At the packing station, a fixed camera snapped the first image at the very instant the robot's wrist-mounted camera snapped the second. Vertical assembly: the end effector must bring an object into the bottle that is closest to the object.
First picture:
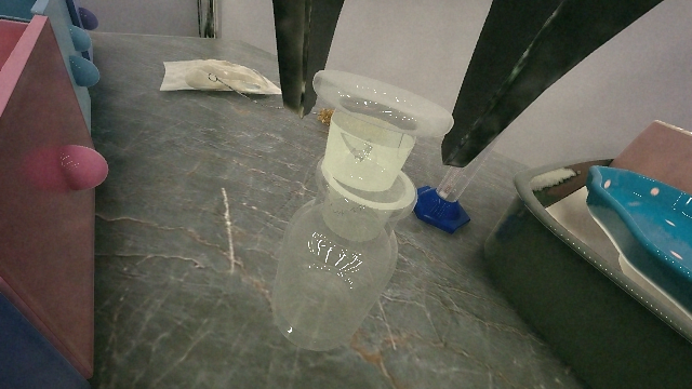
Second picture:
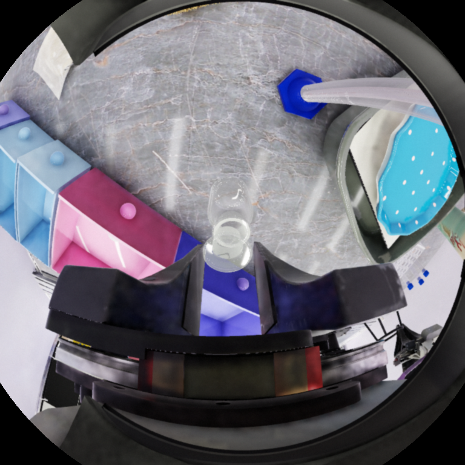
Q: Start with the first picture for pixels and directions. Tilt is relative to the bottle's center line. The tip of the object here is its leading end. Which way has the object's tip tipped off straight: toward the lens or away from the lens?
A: Toward the lens, by 4.1°.
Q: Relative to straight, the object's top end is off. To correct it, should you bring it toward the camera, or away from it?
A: toward
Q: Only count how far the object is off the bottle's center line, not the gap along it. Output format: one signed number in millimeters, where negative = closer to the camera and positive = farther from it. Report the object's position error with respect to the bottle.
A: -2.8
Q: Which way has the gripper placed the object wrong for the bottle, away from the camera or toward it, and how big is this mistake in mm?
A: Toward the camera, 2.8 mm.
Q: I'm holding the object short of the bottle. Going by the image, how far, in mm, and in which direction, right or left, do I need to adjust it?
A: 3.8 mm, right
